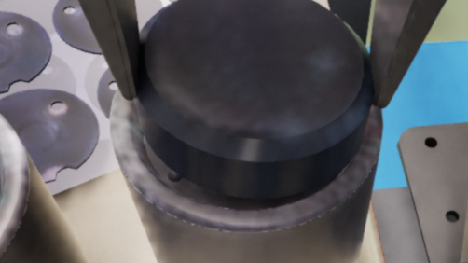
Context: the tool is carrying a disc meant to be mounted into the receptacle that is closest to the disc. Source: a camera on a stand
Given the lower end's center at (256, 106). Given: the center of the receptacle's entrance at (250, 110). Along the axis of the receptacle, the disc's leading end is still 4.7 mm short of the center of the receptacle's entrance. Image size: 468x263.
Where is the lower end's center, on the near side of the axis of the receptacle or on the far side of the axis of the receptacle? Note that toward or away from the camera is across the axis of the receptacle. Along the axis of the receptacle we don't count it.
near side
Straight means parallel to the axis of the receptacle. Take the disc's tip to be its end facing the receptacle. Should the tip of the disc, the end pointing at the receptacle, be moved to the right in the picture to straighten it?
Yes
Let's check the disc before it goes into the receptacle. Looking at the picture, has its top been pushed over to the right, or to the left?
Right
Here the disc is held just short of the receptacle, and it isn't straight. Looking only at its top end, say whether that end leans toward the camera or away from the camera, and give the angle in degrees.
Away from the camera, 2°
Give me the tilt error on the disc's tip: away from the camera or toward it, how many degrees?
Toward the camera, 2°
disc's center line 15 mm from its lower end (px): (257, 63)
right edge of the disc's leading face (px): (365, 107)
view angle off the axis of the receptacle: 40°
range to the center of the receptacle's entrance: 18.5 cm
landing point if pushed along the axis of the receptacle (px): (257, 117)
